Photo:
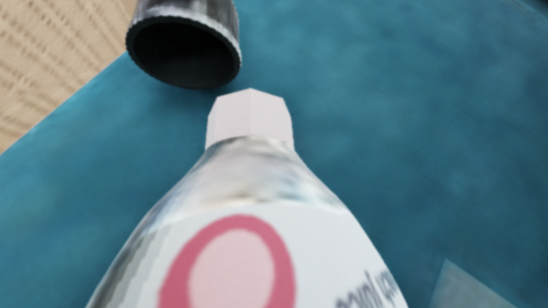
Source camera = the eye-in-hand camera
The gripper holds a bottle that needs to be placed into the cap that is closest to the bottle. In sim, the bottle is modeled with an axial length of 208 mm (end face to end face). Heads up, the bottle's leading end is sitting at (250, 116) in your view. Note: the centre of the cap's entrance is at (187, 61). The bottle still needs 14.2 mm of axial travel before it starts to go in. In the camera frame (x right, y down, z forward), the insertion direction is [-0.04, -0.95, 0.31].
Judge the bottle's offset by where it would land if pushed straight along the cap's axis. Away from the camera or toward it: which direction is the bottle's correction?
Toward the camera.
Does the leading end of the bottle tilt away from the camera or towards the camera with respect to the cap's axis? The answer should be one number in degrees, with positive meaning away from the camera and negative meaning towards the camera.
+9
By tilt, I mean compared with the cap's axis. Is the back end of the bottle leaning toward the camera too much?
Yes
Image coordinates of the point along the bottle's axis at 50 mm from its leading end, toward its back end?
(251, 286)
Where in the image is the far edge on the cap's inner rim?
(191, 87)
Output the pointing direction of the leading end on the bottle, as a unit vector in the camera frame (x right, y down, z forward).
[-0.05, -0.89, 0.46]
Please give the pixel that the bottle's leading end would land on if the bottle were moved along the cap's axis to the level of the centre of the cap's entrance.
(249, 81)
